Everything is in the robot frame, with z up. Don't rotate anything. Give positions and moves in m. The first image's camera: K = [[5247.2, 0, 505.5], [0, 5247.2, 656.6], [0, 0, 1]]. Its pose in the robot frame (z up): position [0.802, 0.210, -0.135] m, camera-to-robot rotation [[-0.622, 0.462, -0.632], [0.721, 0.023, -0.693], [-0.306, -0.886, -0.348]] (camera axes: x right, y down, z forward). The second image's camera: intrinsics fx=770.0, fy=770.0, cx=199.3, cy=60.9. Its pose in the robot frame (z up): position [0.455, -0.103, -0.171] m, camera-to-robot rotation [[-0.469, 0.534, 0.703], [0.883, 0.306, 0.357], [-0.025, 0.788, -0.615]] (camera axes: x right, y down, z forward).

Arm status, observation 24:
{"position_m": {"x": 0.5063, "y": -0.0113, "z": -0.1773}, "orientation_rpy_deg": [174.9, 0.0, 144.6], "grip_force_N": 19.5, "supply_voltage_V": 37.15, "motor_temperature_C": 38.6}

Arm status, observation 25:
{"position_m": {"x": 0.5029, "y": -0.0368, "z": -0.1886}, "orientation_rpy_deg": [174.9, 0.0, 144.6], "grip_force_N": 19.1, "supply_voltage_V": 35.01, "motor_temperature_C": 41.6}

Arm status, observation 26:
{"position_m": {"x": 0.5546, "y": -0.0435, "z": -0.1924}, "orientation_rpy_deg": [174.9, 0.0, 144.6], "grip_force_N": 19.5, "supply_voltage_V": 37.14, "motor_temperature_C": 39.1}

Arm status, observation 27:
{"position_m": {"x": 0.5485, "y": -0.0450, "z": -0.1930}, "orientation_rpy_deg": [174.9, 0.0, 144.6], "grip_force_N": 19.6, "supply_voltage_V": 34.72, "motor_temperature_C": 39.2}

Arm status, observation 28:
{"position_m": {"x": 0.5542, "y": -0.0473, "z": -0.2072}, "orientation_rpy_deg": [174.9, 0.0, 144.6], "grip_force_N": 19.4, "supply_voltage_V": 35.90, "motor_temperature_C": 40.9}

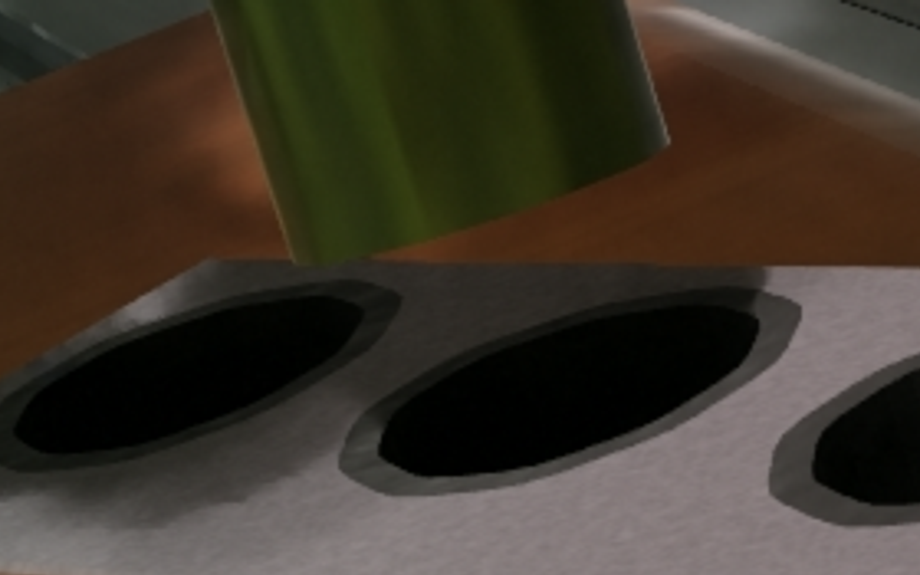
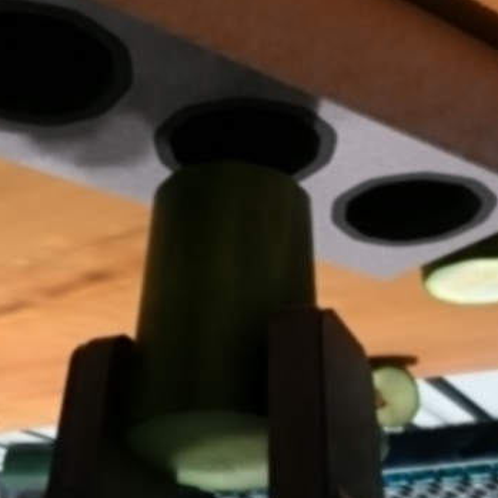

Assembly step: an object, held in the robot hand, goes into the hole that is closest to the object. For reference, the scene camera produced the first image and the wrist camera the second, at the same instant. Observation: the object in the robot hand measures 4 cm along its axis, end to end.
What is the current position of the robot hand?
{"x": 0.5542, "y": -0.0473, "z": -0.2072}

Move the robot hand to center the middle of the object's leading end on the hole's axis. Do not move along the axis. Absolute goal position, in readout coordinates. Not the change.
{"x": 0.5549, "y": -0.0441, "z": -0.2072}

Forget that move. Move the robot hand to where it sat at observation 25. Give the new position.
{"x": 0.5029, "y": -0.0368, "z": -0.1886}

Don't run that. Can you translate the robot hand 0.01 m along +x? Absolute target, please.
{"x": 0.5642, "y": -0.0473, "z": -0.2072}
